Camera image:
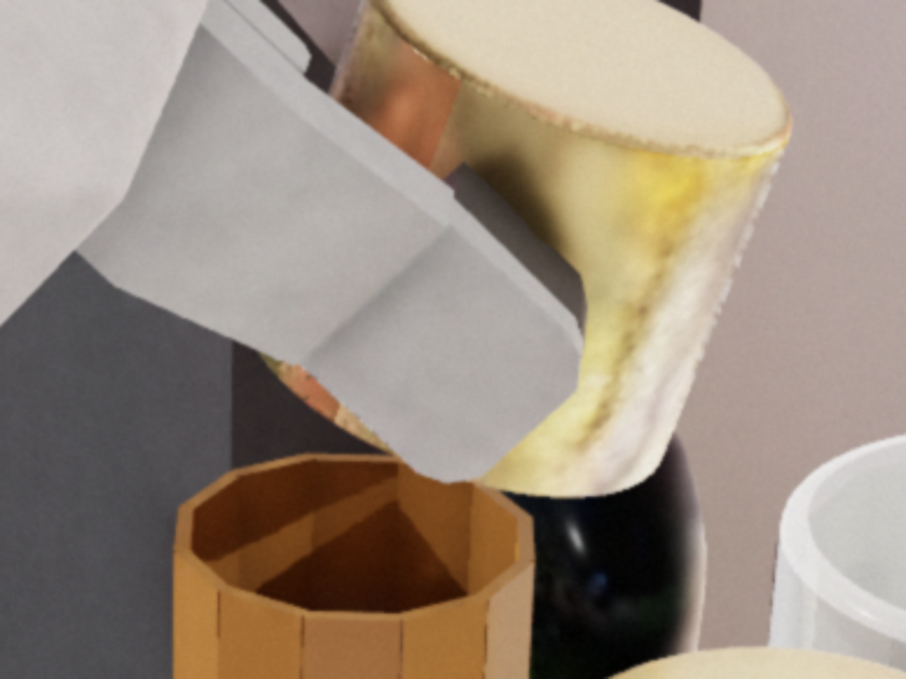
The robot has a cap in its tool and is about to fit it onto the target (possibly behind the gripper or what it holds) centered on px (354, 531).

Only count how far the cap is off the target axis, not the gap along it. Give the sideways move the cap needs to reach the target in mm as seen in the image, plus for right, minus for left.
-8.8 mm
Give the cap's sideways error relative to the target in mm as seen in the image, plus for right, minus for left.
+8.8 mm
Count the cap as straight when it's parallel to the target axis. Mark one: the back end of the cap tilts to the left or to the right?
right
